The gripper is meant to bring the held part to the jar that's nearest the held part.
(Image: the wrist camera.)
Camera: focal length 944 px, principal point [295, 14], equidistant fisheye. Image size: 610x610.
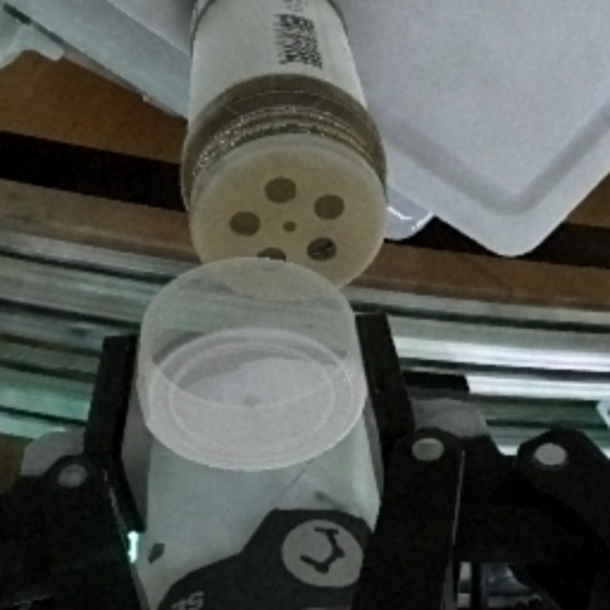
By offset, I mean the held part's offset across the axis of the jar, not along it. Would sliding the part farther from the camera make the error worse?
Yes
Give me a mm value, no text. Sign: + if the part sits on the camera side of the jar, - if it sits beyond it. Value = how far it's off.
-21
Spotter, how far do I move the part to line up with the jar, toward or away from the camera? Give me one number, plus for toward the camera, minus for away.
+21 mm
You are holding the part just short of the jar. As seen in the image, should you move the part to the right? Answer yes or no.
Yes
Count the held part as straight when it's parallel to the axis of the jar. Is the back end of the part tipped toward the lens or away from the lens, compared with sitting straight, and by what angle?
Away from the lens, 2.5°
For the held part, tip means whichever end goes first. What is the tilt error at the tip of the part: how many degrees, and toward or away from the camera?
2.5° toward the camera
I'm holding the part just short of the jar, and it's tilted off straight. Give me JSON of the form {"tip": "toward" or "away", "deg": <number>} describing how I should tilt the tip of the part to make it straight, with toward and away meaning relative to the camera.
{"tip": "away", "deg": 2.5}
